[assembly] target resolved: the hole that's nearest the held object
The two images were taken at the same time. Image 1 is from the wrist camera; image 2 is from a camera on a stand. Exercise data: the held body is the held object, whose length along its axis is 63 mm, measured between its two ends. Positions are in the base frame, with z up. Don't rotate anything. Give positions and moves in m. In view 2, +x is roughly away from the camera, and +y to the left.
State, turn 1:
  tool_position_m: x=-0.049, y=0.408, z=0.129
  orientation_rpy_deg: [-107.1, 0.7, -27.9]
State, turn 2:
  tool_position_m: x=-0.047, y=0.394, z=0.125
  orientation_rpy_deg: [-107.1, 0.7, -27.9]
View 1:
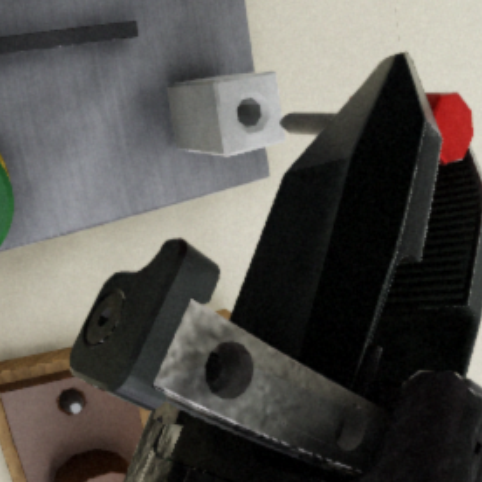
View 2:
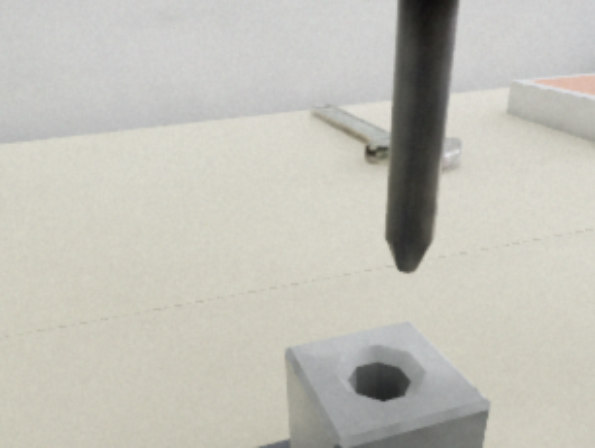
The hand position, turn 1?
x=-0.049, y=0.408, z=0.129
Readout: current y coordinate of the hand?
0.394
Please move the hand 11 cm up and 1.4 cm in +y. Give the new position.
x=-0.047, y=0.408, z=0.235
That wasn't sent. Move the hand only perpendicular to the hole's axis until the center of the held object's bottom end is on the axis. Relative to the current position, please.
x=0.000, y=0.003, z=0.000
